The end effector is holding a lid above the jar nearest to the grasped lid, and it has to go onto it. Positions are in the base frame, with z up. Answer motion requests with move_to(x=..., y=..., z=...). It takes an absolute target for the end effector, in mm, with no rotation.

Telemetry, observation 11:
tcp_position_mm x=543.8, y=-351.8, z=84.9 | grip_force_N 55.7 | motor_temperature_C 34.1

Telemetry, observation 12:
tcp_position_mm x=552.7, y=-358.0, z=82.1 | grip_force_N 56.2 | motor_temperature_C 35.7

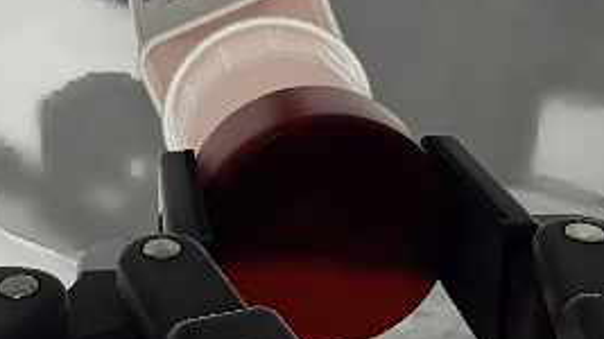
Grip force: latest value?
56.2 N
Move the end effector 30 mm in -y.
move_to(x=552.7, y=-388.0, z=82.1)
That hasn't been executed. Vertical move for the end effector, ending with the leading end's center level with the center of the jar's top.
move_to(x=552.7, y=-358.0, z=73.2)
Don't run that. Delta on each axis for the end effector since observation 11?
x=8.9, y=-6.2, z=-2.8
